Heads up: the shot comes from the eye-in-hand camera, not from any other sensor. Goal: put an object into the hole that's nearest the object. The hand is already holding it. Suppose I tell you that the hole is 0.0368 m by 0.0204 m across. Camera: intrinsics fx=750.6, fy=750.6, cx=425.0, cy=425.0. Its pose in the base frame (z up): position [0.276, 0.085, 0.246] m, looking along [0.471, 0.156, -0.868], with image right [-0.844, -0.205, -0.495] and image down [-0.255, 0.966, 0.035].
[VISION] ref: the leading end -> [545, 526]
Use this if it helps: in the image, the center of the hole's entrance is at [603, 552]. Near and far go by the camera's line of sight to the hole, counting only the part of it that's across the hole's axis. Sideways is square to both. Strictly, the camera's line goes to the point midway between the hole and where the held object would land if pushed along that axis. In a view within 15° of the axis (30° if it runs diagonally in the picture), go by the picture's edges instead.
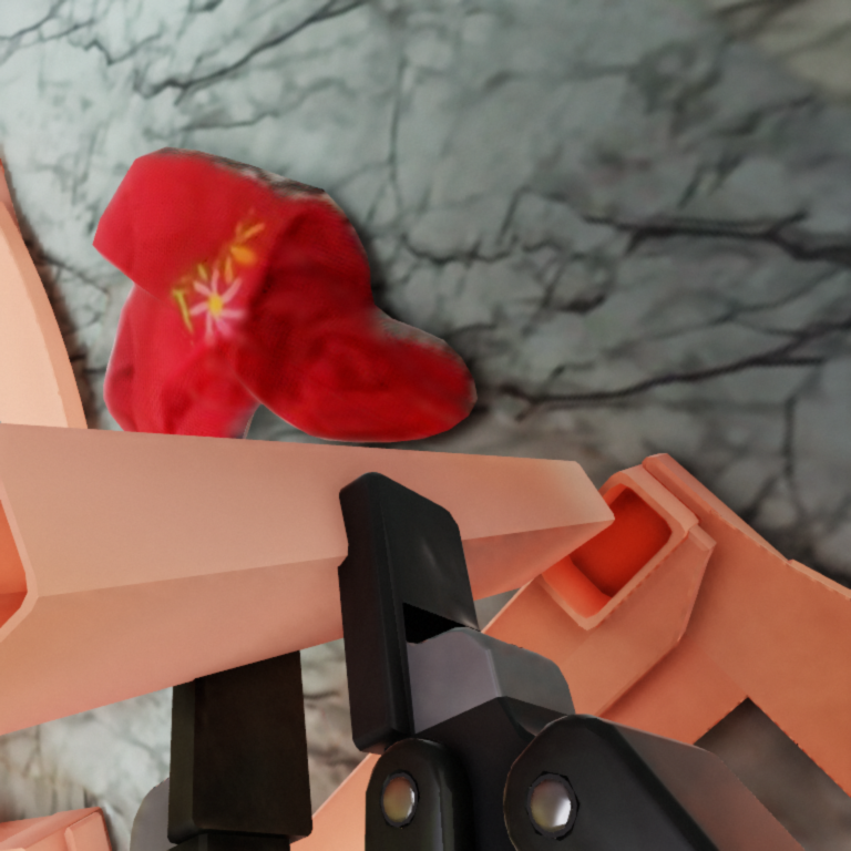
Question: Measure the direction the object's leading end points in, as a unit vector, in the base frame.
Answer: [-0.06, 0.09, -0.99]
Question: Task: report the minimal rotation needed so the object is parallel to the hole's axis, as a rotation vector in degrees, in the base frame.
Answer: [-5, -4, 0]
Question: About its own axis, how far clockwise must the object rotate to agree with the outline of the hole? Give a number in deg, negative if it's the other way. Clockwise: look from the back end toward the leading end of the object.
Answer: -11
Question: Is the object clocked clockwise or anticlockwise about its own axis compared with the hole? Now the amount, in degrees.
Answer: 11 deg clockwise
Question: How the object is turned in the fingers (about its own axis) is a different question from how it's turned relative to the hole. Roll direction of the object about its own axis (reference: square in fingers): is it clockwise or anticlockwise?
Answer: Anticlockwise
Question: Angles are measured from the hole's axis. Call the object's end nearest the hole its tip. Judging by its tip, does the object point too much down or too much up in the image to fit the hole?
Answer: down
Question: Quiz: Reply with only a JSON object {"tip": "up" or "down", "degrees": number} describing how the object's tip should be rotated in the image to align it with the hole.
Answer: {"tip": "up", "degrees": 6}
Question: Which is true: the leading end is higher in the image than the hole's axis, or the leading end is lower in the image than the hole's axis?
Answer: Higher
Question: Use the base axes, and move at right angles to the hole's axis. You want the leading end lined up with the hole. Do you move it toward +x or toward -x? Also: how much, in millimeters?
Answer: 16.3 mm -x
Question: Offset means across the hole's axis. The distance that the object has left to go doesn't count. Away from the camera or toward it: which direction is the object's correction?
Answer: Toward the camera.
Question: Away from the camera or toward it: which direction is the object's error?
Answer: Away from the camera.
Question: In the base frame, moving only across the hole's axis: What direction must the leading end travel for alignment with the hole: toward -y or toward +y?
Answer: +y
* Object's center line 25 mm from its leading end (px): [505, 531]
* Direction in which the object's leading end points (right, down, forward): [0.53, 0.06, 0.85]
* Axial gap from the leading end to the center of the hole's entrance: 3.6 mm
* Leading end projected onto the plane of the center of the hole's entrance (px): [549, 524]
